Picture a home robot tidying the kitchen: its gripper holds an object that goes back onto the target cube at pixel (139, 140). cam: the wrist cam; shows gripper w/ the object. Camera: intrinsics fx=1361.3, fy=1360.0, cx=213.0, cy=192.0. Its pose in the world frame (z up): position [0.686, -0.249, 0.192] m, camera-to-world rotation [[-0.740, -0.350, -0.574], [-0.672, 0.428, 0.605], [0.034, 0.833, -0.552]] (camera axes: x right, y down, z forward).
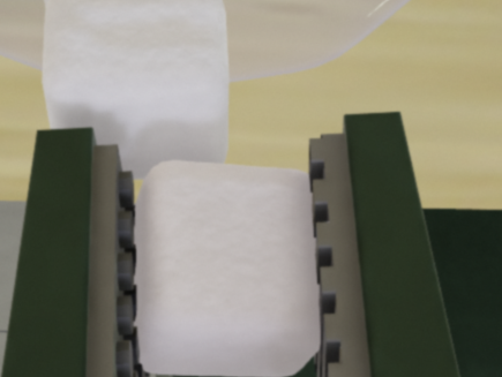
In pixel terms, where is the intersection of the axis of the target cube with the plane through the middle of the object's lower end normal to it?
(139, 172)
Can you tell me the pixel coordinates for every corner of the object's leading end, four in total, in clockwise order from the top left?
(148, 148), (326, 160), (291, 222), (127, 212)
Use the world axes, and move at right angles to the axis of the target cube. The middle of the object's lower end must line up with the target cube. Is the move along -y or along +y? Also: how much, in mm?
+y, 3.0 mm
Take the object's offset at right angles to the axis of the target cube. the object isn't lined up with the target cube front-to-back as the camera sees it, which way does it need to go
forward, toward the camera
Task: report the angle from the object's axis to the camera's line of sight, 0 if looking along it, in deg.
62.6 deg
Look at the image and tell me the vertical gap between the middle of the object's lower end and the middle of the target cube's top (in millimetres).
3.4 mm
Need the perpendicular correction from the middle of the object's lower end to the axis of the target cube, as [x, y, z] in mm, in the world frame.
[7.4, 3.0, 0.0]
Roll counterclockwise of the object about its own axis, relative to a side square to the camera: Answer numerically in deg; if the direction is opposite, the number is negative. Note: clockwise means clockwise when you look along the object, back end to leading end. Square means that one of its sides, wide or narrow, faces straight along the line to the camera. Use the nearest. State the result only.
-12.9
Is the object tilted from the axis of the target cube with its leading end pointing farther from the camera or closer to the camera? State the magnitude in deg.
closer, 6.3 deg
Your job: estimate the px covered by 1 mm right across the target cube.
11.3
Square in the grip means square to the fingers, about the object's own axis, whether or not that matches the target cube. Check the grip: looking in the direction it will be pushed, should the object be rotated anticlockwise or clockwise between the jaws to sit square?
It should be rotated anticlockwise between the jaws.
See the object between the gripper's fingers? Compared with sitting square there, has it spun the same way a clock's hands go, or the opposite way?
It has spun the same way as a clock's hands, by 14.0°.
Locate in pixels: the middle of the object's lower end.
(224, 187)
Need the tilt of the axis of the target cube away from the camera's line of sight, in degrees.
54.2 deg
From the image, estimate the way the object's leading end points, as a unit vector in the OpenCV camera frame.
[-0.03, -0.89, 0.46]
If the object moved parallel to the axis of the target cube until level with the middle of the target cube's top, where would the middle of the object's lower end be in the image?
(222, 156)
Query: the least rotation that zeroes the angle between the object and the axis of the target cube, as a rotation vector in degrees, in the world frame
[5, 4, 0]
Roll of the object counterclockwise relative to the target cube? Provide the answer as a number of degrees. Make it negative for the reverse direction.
-10.7
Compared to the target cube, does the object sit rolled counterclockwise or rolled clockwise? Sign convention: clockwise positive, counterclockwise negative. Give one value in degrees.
10.7
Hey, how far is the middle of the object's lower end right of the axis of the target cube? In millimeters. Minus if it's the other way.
7.5
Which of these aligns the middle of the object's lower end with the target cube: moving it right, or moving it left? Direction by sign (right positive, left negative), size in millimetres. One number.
-7.5
